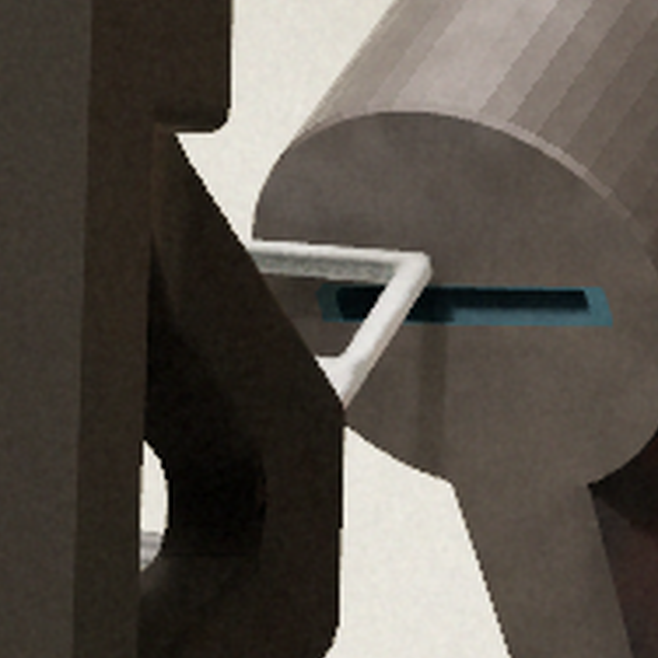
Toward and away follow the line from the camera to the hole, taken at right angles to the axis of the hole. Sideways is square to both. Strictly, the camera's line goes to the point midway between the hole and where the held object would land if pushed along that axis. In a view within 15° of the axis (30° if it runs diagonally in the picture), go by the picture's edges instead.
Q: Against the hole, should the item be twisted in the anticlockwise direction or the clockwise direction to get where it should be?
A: anticlockwise
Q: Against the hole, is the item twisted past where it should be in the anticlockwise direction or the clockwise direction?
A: clockwise
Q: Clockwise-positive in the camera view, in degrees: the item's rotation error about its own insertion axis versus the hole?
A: 5°
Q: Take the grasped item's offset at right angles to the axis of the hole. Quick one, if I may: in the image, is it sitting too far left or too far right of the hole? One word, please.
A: left
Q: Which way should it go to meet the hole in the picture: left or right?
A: Right
